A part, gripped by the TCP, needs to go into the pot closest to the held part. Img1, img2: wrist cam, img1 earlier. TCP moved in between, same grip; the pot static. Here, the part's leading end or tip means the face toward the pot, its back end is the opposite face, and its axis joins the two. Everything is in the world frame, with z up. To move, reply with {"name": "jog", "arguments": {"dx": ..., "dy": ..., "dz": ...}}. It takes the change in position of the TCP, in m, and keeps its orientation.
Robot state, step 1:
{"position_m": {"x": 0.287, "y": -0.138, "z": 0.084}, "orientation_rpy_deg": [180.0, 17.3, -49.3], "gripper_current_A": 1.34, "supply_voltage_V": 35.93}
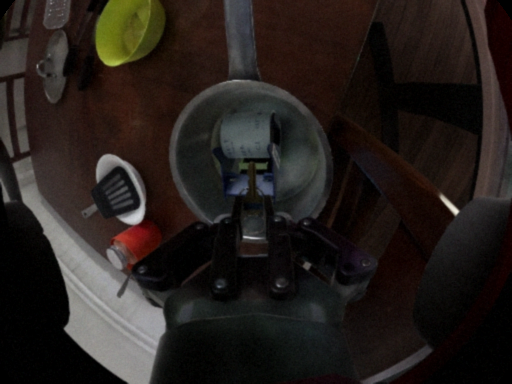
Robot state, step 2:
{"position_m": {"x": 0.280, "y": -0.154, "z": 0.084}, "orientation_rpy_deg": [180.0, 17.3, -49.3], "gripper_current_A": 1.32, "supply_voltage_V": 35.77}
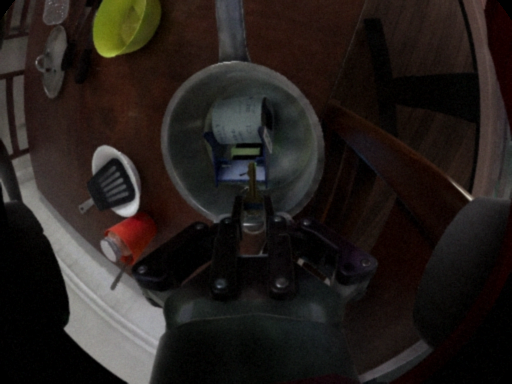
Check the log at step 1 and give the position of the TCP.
{"x": 0.287, "y": -0.138, "z": 0.084}
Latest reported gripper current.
1.32 A
